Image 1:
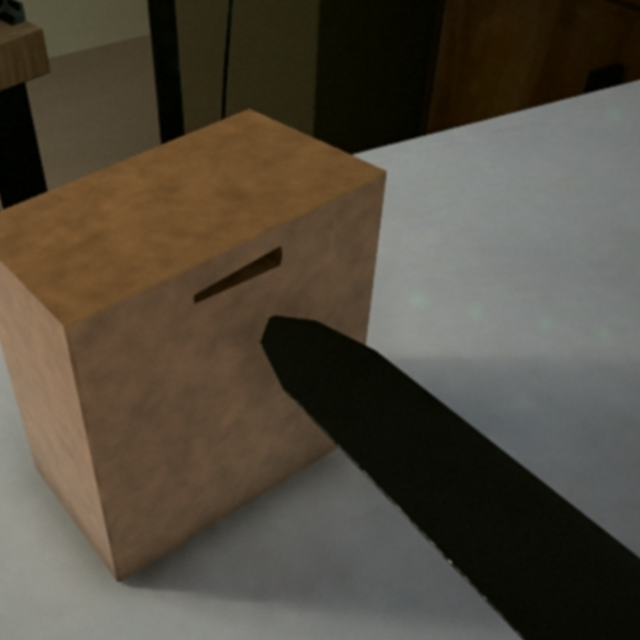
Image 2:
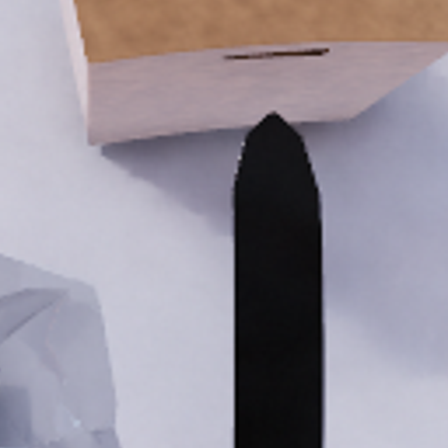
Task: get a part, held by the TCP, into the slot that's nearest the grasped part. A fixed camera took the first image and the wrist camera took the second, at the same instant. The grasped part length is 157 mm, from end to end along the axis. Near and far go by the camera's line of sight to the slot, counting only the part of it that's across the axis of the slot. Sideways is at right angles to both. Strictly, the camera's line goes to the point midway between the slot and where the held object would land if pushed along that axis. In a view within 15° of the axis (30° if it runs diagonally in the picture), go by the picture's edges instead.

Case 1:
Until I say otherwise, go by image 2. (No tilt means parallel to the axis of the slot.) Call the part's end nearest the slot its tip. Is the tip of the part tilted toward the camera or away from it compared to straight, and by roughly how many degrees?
Away from the camera, 6°
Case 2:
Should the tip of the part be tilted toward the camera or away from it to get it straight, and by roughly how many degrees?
Toward the camera, 6°
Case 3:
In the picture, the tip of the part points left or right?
right
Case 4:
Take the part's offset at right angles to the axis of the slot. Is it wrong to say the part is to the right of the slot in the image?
Yes
